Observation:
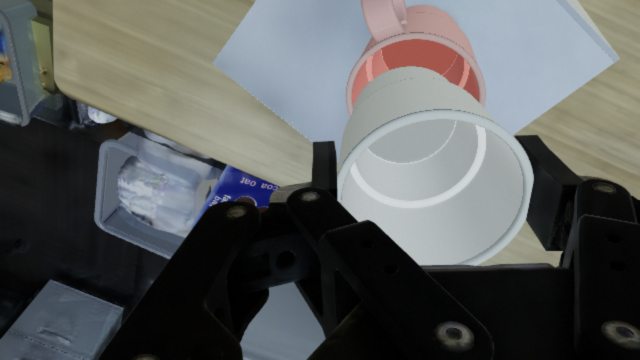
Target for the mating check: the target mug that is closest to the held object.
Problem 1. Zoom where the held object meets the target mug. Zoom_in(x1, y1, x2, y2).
zoom_in(300, 0, 580, 280)
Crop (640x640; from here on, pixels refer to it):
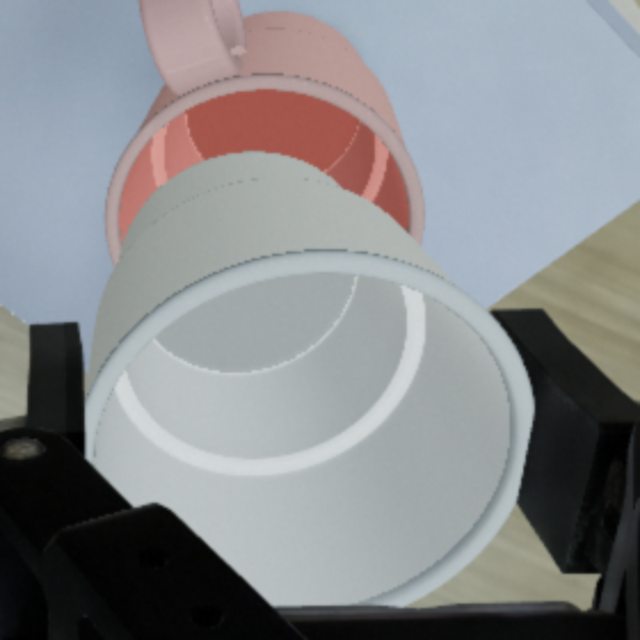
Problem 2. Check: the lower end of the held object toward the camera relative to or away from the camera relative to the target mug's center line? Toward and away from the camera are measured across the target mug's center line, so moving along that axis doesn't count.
away
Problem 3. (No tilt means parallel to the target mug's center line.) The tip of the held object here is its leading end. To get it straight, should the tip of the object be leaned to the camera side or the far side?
Lean it 6.1° to the camera side.
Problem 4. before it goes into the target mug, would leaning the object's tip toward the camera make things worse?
no
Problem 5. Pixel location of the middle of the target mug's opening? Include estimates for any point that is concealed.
(259, 231)
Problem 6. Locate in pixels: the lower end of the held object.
(241, 270)
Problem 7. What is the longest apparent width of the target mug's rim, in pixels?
292
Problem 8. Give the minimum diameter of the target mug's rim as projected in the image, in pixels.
258
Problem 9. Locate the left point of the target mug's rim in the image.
(116, 219)
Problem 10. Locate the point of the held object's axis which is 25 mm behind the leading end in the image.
(259, 329)
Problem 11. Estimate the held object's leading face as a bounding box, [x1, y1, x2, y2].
[118, 149, 367, 377]
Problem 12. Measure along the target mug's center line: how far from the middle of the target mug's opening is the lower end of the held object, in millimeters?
14.6 mm
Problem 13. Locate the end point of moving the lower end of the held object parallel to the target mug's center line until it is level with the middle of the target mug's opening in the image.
(245, 233)
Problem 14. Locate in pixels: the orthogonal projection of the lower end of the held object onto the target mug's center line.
(255, 267)
